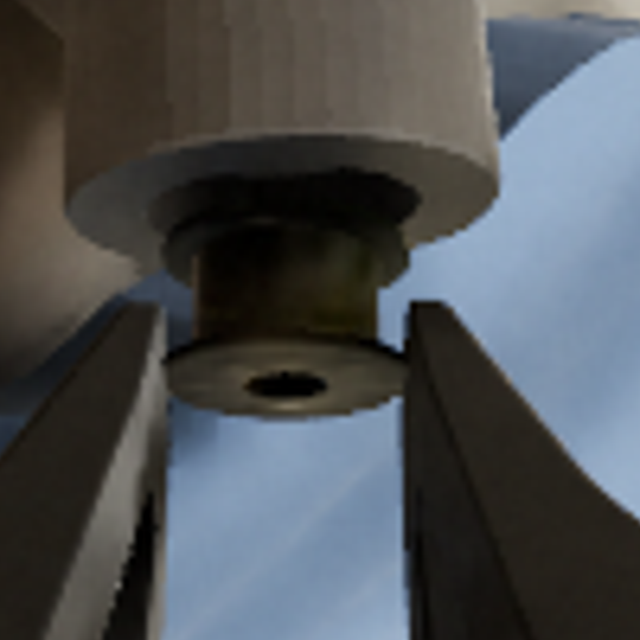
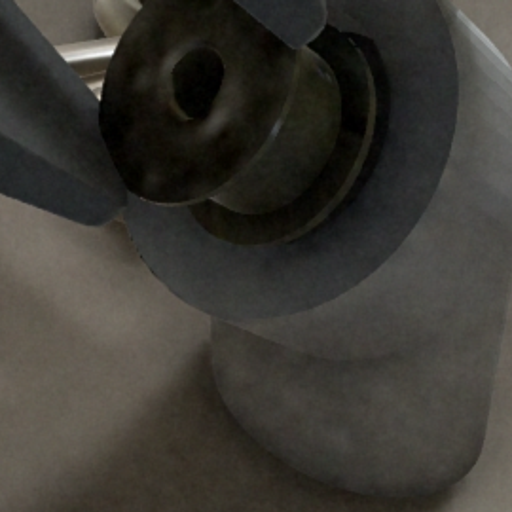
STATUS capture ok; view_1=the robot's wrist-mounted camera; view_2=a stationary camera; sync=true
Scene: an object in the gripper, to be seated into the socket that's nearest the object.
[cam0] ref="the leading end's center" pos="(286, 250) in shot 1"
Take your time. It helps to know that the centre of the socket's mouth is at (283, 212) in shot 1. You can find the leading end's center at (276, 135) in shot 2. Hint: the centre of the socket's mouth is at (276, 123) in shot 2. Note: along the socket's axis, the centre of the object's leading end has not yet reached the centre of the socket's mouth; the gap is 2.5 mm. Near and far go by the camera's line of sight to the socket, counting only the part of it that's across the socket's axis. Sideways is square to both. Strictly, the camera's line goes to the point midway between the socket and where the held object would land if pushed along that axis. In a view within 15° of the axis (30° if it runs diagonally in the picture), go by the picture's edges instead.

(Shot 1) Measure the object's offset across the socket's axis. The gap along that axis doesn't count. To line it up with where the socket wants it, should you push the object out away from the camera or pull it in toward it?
Pull in
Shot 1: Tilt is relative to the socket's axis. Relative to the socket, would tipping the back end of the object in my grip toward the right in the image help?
Yes
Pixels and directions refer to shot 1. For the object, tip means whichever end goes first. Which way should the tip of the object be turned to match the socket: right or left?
Left
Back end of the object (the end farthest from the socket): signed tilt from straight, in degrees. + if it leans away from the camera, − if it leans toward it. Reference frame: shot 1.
-7°
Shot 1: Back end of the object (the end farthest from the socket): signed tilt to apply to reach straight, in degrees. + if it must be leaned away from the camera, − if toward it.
7°
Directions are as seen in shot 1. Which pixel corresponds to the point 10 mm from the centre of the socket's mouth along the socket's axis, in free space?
(289, 331)
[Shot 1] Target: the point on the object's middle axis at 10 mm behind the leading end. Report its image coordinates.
(286, 365)
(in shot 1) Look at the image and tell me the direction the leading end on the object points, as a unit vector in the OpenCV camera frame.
[0.01, -0.84, 0.55]
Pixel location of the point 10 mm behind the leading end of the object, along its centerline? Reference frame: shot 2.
(204, 88)
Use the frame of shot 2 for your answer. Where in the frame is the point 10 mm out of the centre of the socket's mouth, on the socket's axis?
(216, 84)
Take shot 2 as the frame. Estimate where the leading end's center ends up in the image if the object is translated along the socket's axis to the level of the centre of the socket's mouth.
(291, 144)
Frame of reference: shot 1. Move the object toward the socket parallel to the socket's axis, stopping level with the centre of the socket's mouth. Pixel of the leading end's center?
(285, 221)
